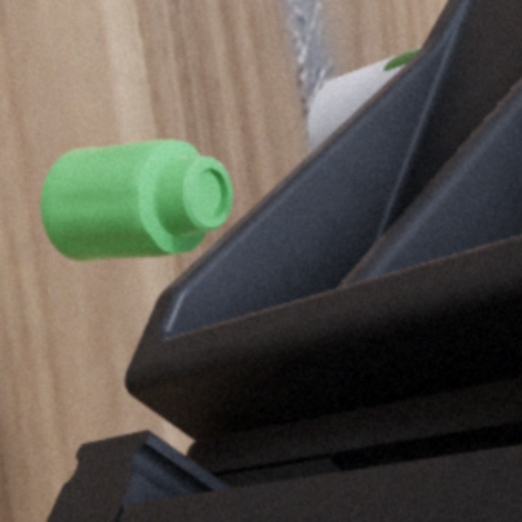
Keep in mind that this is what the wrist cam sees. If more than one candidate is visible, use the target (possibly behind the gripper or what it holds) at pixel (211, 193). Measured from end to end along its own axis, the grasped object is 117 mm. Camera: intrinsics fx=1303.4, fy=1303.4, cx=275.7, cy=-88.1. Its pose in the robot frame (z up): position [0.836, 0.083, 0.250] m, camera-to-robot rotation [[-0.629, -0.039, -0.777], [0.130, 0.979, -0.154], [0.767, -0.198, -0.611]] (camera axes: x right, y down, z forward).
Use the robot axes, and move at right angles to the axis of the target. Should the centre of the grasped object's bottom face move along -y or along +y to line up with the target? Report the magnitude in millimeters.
+y, 5.2 mm

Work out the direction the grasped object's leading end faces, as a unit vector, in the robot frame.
[-0.21, 0.13, -0.97]

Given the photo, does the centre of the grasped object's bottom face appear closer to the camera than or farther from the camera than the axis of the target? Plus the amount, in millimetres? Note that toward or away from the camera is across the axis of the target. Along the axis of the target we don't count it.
Farther, 4.2 mm

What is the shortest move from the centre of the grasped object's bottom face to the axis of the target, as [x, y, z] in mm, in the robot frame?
[4.4, 5.2, 0.0]

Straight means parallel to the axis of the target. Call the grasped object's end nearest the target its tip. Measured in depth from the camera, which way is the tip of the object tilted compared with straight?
Away from the camera

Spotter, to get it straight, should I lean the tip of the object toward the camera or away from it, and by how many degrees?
Toward the camera, 12.3°

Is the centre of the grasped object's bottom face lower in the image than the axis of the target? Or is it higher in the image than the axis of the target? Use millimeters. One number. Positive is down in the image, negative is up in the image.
-5.4

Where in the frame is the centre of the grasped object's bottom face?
(355, 139)

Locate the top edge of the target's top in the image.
(207, 155)

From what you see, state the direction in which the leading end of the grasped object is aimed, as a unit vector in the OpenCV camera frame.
[-0.60, 0.33, 0.73]

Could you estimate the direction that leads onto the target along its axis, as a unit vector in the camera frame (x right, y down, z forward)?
[-0.77, 0.20, 0.61]

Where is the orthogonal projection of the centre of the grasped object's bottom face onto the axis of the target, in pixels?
(341, 181)

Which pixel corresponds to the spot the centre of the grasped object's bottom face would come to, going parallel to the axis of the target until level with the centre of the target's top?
(227, 153)

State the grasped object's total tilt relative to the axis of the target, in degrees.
14.0 degrees
